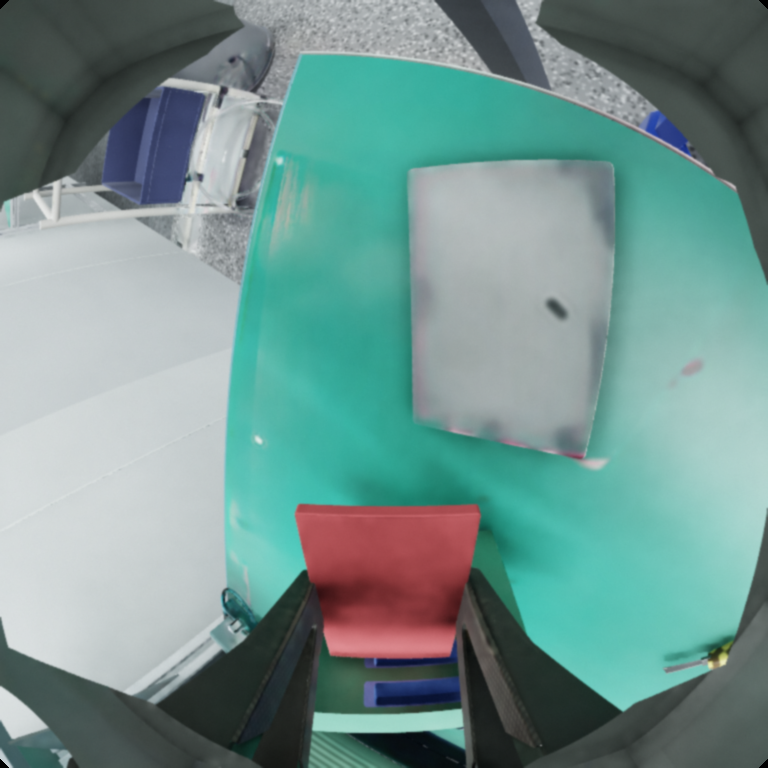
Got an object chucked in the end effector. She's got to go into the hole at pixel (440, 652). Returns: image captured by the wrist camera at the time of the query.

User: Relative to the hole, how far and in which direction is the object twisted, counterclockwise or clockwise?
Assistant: It's twisted 3° clockwise.
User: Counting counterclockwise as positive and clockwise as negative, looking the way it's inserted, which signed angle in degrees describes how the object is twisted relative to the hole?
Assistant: -3°
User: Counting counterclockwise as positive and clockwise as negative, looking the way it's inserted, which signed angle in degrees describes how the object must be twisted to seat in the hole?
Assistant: 3°
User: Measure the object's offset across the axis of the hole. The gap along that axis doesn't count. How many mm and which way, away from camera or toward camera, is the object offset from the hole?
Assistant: 2.1 mm toward the camera.
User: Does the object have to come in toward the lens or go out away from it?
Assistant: out
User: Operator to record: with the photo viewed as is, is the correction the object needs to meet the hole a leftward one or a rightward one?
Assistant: Rightward
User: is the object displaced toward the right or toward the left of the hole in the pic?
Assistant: toward the left
